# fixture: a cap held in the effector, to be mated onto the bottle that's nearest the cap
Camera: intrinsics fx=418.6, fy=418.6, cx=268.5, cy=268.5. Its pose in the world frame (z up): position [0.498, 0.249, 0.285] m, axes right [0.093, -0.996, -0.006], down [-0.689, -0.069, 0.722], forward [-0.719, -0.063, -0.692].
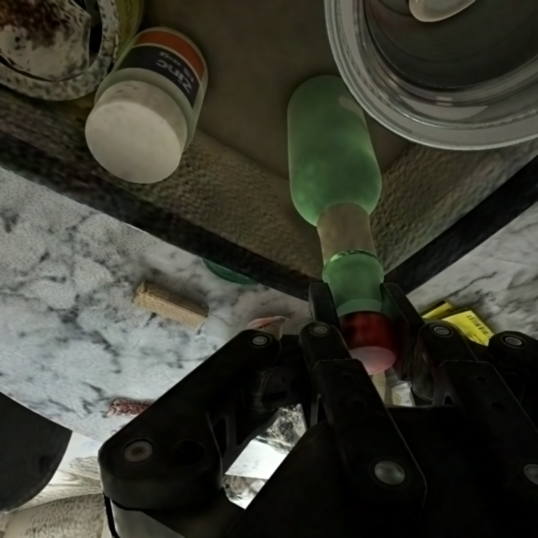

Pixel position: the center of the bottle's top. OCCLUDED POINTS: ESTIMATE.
(360, 315)
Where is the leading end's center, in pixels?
(358, 328)
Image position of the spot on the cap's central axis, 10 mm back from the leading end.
(363, 352)
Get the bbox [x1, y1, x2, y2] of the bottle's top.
[333, 297, 387, 330]
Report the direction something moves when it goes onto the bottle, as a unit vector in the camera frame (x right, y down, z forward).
[0.01, -0.72, 0.69]
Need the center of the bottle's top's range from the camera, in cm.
17.3 cm
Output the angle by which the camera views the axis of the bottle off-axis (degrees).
53°
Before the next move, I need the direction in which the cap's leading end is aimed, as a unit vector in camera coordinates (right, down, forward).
[-0.01, -0.76, 0.65]
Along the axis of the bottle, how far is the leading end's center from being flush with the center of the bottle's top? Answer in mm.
12.4 mm
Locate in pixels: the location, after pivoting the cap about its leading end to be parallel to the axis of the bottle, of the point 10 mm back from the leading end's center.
(362, 352)
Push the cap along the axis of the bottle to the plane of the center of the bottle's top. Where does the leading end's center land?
(354, 302)
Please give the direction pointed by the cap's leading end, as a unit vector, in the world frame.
[0.05, 0.02, -1.00]
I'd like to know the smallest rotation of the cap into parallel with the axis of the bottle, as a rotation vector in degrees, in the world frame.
[-1, 3, 0]
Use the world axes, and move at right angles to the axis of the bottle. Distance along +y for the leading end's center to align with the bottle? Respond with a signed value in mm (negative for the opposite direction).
-4.3
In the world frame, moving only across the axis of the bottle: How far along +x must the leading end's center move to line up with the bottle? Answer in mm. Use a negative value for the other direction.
-7.8
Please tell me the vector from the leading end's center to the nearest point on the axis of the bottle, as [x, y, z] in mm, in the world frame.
[-7.8, -4.3, 0.0]
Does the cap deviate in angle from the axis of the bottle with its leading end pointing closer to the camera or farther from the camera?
Closer
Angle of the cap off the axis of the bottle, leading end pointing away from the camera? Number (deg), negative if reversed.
-3
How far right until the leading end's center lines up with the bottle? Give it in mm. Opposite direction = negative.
1.4
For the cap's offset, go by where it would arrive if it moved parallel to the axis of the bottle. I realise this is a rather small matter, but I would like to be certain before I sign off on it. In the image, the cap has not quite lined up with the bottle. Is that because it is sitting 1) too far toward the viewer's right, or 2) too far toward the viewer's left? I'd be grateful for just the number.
2
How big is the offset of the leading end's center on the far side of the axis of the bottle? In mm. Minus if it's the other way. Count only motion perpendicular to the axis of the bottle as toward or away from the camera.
-8.8
